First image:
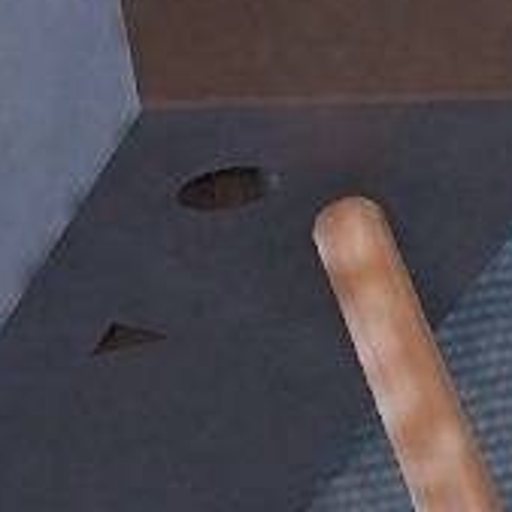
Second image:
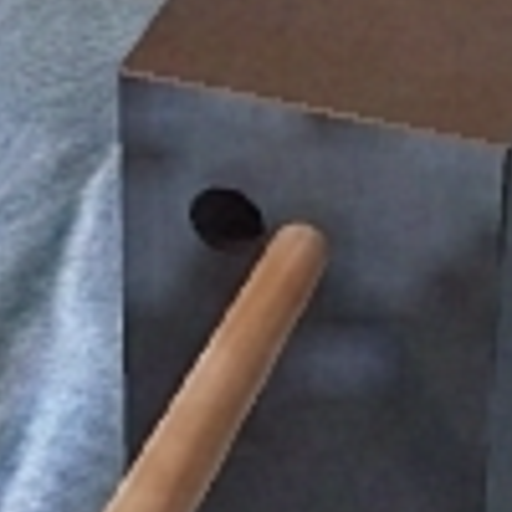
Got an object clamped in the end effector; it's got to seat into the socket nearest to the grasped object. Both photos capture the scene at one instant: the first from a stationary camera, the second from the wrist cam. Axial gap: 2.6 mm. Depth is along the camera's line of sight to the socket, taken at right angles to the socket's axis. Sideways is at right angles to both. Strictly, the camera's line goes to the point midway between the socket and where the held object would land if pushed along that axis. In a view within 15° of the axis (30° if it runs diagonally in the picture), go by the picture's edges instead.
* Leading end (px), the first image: (343, 210)
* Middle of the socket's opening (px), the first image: (226, 189)
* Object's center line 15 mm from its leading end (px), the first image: (404, 367)
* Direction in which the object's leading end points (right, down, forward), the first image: [-0.33, -0.78, 0.53]
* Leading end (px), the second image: (303, 245)
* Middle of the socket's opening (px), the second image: (227, 221)
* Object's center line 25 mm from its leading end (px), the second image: (242, 352)
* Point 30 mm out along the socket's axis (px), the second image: (119, 396)
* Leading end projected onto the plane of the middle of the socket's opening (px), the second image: (311, 231)
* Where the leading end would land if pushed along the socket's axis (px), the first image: (337, 180)

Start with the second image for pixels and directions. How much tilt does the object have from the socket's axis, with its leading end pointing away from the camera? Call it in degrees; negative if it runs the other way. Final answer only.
12.2

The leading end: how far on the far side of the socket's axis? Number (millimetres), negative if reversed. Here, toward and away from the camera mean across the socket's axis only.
-4.4

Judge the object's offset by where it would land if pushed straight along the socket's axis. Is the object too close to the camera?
Yes.

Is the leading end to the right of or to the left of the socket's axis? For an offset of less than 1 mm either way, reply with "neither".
Right

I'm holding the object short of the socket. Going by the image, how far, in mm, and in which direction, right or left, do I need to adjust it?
7.7 mm, left

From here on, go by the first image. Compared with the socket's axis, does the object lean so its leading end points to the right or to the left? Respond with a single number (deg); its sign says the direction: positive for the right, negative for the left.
-8.6
